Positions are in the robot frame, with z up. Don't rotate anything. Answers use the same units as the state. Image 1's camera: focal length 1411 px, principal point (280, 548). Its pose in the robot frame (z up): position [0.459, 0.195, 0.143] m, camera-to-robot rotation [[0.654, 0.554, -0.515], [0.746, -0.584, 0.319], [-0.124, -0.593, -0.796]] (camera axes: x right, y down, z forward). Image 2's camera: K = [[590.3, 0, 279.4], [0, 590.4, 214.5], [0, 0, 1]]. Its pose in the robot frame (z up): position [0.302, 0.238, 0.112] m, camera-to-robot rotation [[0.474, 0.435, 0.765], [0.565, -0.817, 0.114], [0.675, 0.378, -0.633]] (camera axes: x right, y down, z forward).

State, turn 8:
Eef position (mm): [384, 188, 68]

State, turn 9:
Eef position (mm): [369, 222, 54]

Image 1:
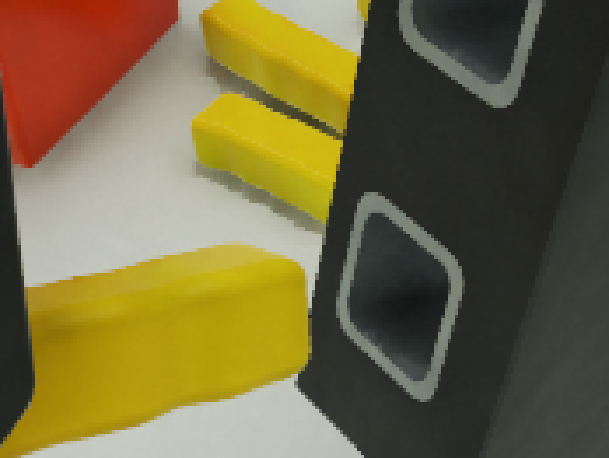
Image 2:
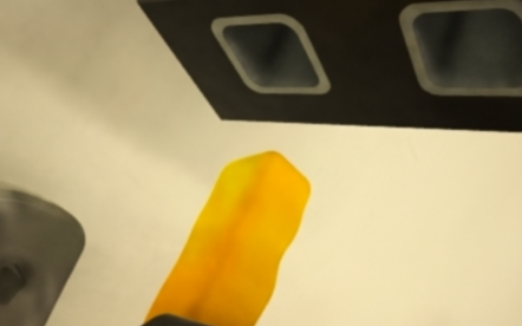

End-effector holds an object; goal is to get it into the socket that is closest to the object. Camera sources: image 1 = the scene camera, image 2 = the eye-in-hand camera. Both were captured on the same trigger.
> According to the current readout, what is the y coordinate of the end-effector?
222 mm

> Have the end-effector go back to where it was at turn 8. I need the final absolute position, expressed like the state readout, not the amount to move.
[384, 188, 68]

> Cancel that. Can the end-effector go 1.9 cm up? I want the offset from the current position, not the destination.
[0, 0, 19]
